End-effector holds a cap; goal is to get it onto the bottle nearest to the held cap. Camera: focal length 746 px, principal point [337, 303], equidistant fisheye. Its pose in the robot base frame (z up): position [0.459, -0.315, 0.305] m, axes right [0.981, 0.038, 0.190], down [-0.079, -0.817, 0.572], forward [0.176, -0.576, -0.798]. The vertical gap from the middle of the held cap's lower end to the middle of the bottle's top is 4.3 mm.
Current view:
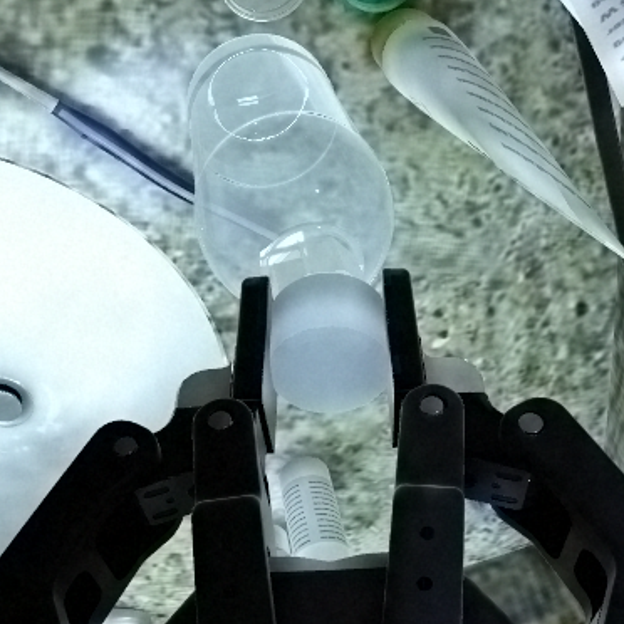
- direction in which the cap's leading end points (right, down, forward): [-0.03, -0.64, 0.77]
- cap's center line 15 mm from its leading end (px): [329, 362]
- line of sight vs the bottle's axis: 37°
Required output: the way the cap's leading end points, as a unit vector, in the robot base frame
[0.16, 0.08, -0.98]
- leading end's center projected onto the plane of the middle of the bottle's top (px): [325, 309]
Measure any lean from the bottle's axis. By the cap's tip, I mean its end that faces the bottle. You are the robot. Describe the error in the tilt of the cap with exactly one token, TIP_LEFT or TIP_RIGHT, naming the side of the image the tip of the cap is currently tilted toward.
TIP_RIGHT
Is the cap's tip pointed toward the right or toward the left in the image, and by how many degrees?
Toward the right, 10°
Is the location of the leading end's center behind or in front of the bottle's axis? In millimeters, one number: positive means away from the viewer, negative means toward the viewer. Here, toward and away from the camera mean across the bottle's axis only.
0.0
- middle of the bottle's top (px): [325, 309]
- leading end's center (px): [328, 319]
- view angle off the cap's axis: 41°
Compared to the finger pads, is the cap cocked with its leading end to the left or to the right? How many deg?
left, 1°
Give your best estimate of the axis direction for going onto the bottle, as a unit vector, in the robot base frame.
[0.00, 0.00, -1.00]
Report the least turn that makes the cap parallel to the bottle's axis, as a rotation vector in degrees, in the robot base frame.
[-5, 9, 0]
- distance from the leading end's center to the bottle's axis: 0.1 mm
